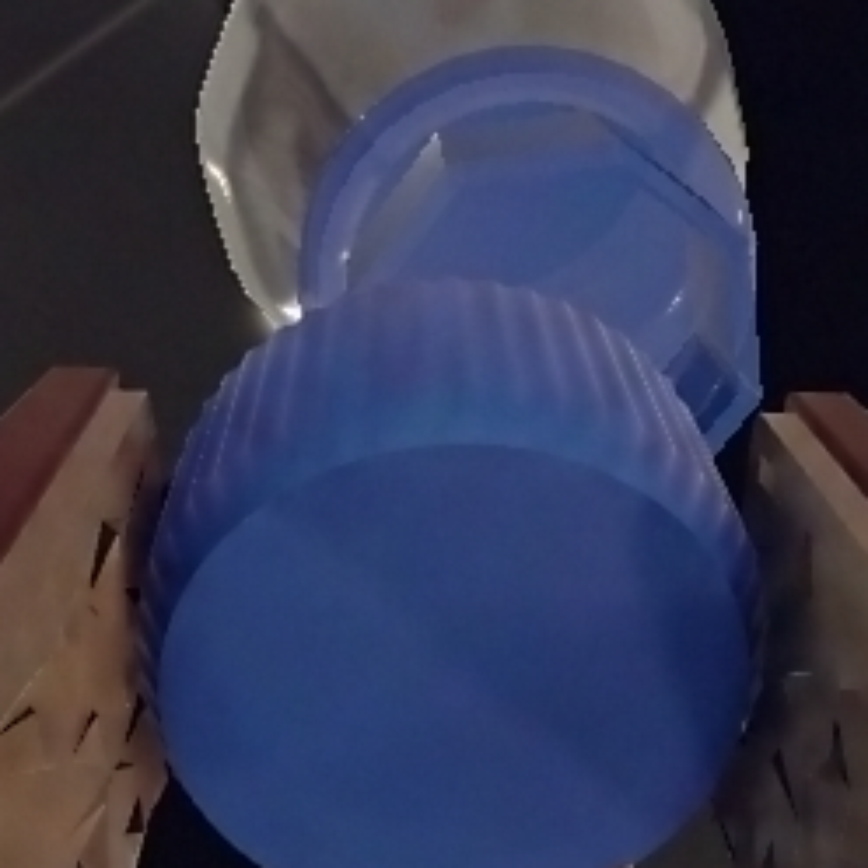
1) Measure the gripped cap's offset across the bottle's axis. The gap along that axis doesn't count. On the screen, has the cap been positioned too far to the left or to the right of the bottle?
It has been positioned too far to the left.
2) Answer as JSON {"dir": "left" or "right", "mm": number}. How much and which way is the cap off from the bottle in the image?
{"dir": "left", "mm": 8.6}
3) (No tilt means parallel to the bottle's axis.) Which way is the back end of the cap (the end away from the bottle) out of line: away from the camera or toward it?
Away from the camera
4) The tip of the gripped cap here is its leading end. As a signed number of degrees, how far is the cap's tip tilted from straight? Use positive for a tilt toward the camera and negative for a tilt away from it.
+4°
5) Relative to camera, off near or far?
Far
